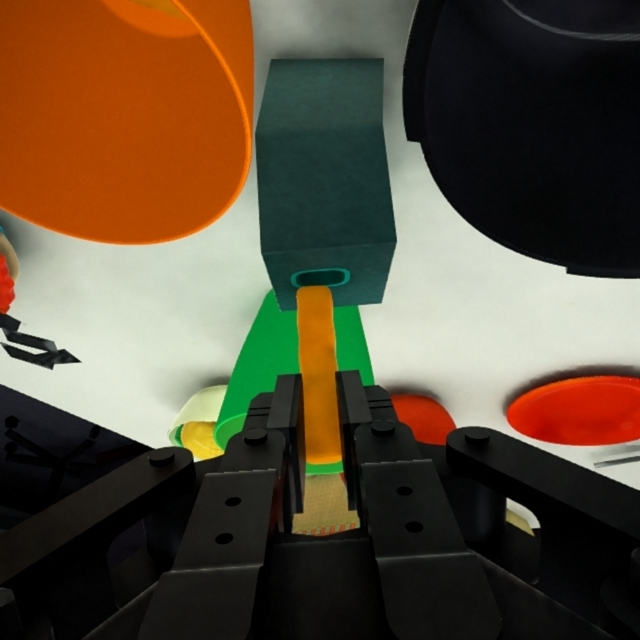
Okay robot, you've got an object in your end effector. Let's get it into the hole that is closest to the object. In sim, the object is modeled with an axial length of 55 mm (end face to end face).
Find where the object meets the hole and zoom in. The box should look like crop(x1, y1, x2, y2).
crop(210, 240, 390, 420)
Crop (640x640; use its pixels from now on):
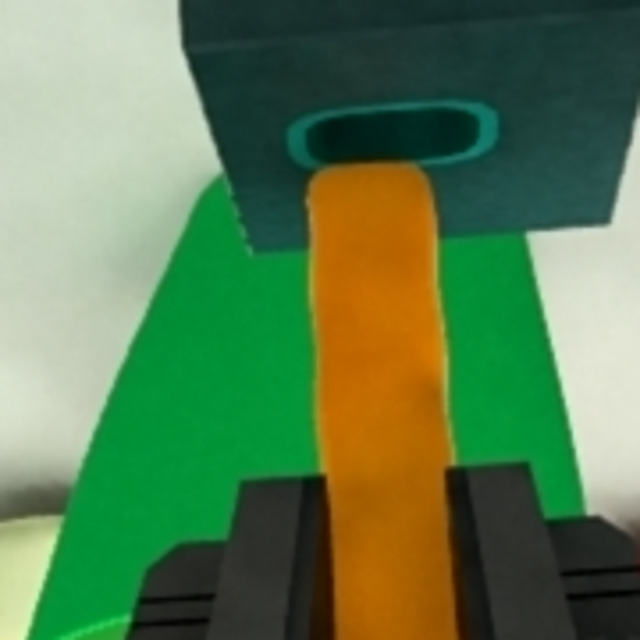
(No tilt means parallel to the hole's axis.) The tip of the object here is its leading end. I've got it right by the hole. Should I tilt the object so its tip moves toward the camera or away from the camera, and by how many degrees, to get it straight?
Tip toward the camera, 12.6°
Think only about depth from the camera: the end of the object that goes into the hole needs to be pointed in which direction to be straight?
Toward the camera
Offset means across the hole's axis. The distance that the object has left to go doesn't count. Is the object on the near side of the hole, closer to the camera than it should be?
No
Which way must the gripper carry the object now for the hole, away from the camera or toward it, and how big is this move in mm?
Toward the camera, 5 mm.
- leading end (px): [368, 183]
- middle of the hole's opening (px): [392, 137]
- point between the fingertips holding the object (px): [395, 619]
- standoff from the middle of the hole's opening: 2 mm
